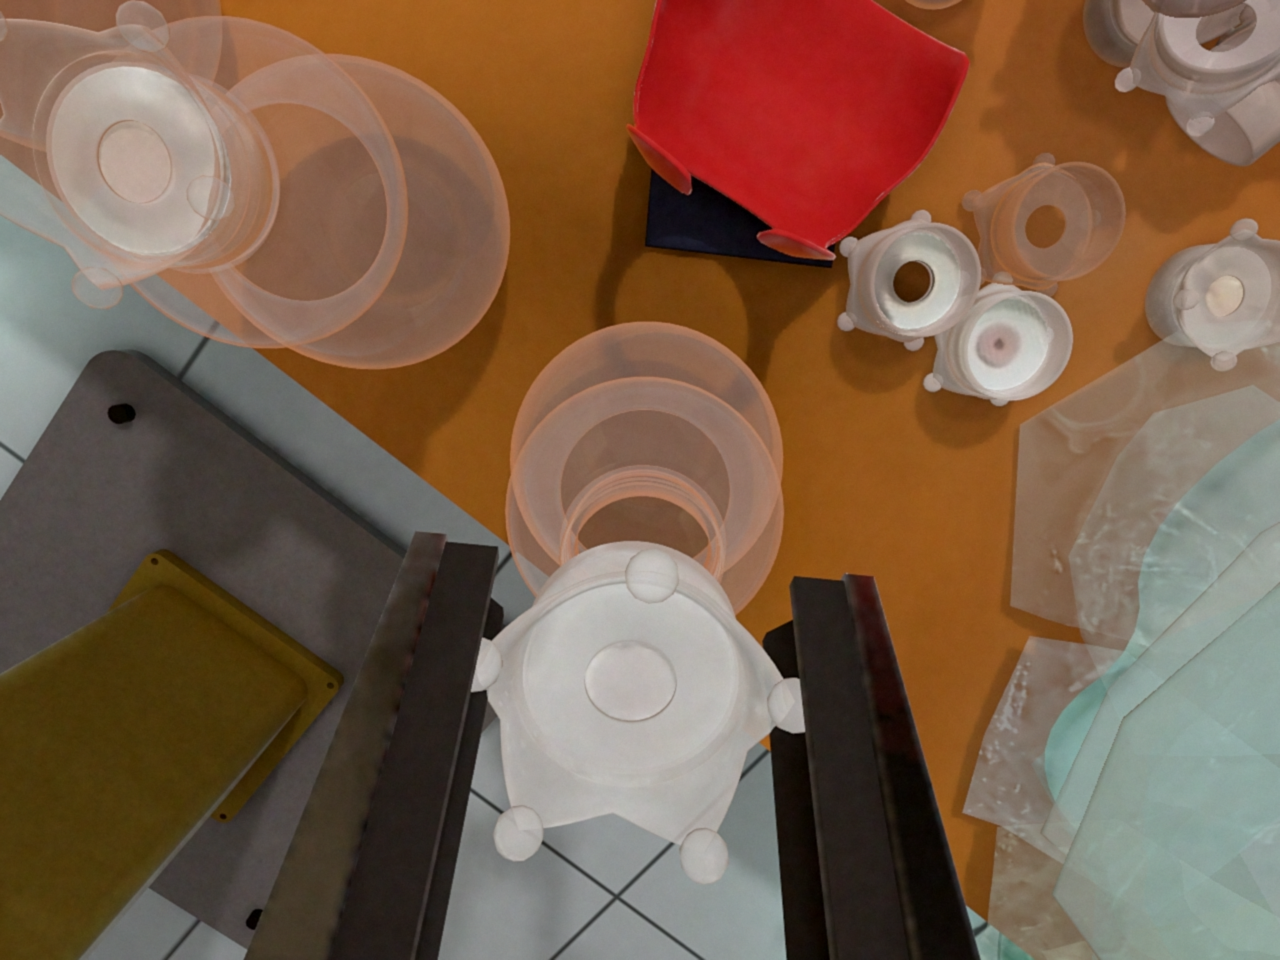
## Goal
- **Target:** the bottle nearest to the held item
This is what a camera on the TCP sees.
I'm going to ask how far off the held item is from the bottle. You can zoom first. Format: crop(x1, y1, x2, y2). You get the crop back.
crop(420, 330, 910, 820)
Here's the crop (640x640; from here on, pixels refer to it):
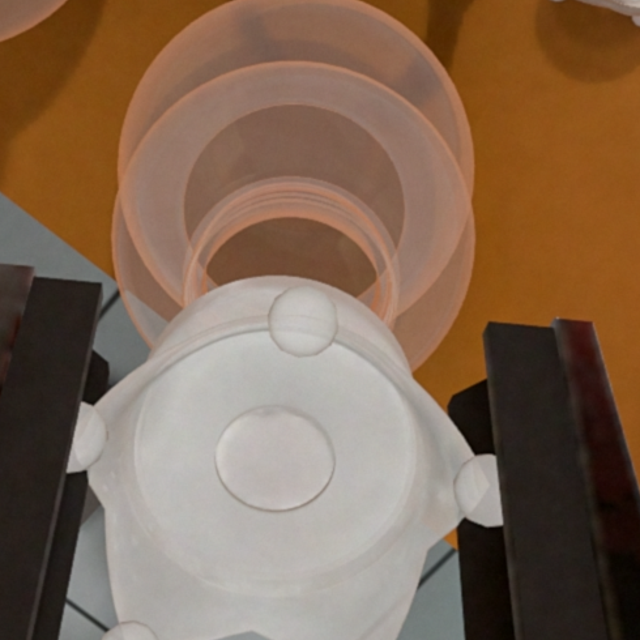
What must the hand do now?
Move the held item 1 mm right and 3 mm to the near side. Then push it straight on.
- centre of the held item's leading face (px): (277, 406)
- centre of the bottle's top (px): (288, 306)
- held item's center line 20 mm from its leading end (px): (274, 482)
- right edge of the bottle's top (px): (395, 311)
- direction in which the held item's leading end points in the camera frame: [0.01, -0.23, 0.97]
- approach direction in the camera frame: [0.02, -0.25, 0.97]
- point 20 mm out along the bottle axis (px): (286, 354)
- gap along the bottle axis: 32 mm
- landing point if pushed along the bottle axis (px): (282, 320)
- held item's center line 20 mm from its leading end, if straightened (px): (272, 485)
